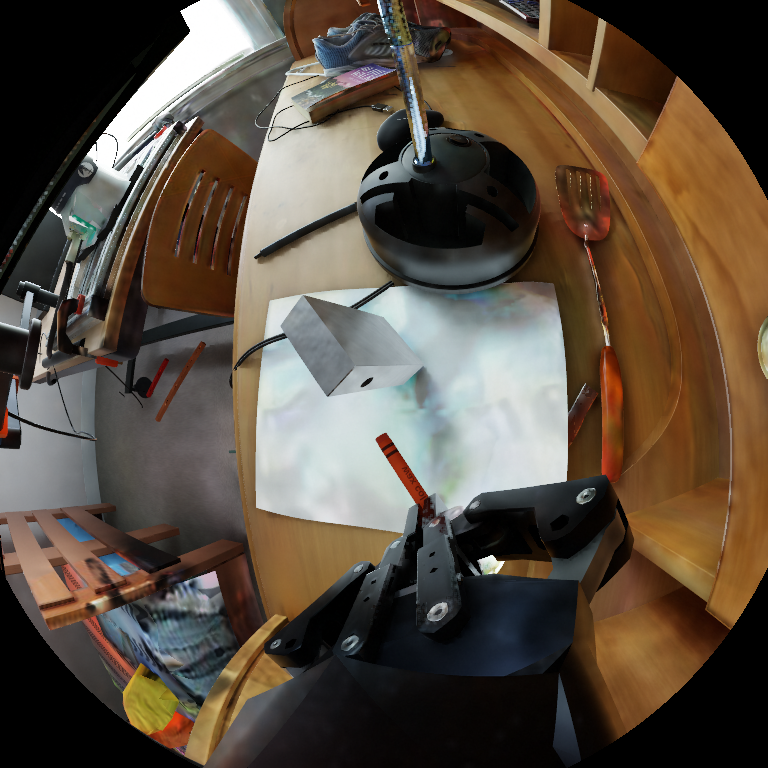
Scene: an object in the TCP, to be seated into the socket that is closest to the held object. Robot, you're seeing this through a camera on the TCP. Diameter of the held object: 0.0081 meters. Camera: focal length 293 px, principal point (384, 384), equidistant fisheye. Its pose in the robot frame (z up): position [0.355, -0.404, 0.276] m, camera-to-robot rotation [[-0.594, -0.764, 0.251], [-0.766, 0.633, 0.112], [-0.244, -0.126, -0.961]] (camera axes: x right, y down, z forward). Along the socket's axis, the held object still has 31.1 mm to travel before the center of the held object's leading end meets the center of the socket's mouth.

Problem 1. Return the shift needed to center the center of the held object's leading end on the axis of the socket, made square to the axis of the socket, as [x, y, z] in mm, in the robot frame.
[0.0, -11.6, -5.2]
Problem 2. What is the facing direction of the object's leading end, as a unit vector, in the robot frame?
[1.00, -0.06, -0.07]
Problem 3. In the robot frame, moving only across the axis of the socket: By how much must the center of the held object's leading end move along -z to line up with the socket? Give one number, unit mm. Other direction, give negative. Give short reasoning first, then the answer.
Move right ≈ 12.4 mm, along [0.00, -0.98, -0.20]
Move to the far side ≈ 2.8 mm, along [0.00, 0.20, -0.98]
z: 12.4 × -0.2 + 2.8 × -0.98 = -5.2 mm
Answer: +5.2
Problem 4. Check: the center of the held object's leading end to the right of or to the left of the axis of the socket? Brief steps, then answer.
Leading end at (380, 435), socket at (366, 382)
Gap along the axis ≈ 31.1 mm
Pushed straight in, it lands at (349, 393)
Its miss has a component of 20.8 px left
Scale that way ≈ 1.68 px/mm
Offset = 20.8 / 1.68 = 12.4 mm
Answer: left
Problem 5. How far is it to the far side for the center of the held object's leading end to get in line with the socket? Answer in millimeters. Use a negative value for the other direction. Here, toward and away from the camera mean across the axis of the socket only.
+2.8
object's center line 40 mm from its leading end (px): (419, 495)
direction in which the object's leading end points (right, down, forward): [-0.53, -0.79, 0.31]
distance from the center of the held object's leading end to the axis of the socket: 12.7 mm
